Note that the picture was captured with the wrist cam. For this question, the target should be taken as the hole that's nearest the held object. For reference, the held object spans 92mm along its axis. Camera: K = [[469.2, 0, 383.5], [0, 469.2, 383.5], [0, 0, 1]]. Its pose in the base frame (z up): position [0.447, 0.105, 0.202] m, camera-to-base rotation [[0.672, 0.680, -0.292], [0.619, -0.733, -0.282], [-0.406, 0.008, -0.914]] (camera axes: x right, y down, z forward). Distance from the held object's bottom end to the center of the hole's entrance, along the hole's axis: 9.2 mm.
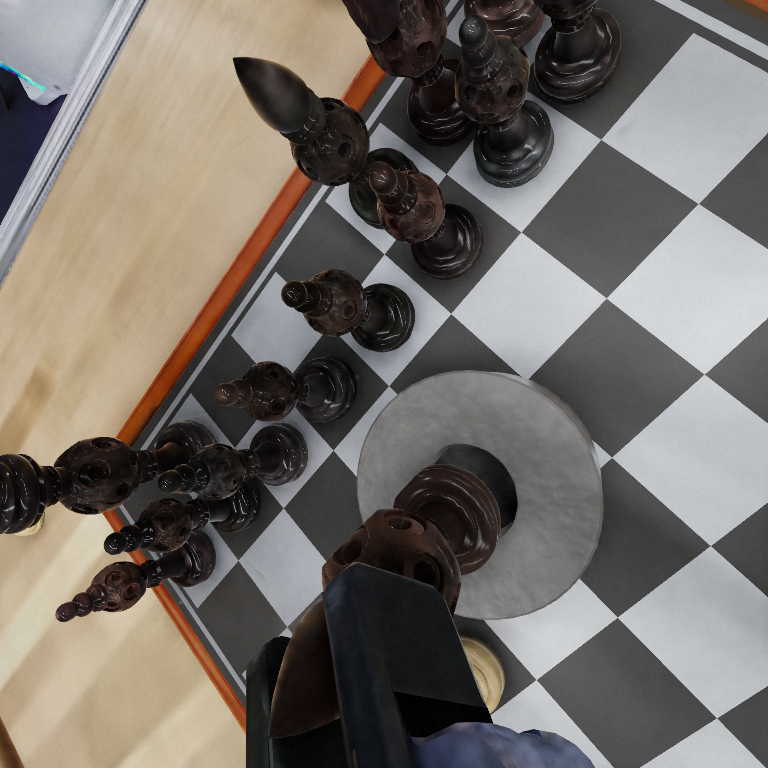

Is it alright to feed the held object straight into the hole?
No. Swing the held object's back end 2° left, pivoting on its leading end. Shift the held object 0.27 cm right and 0.43 cm toward the top of the picture. Then guide it straight in.

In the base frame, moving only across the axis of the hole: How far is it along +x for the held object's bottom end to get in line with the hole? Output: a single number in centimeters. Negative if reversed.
-0.10

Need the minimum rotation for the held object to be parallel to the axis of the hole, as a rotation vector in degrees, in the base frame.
[0, -3, 0]

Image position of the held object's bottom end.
[450, 514]

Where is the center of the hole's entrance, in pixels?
[466, 494]

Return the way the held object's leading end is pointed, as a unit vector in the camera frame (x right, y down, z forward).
[0.37, -0.04, 0.93]

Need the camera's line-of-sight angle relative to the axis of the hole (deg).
19°

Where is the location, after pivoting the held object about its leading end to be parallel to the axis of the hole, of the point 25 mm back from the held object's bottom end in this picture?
[423, 540]

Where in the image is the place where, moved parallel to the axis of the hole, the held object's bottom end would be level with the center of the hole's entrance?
[458, 507]
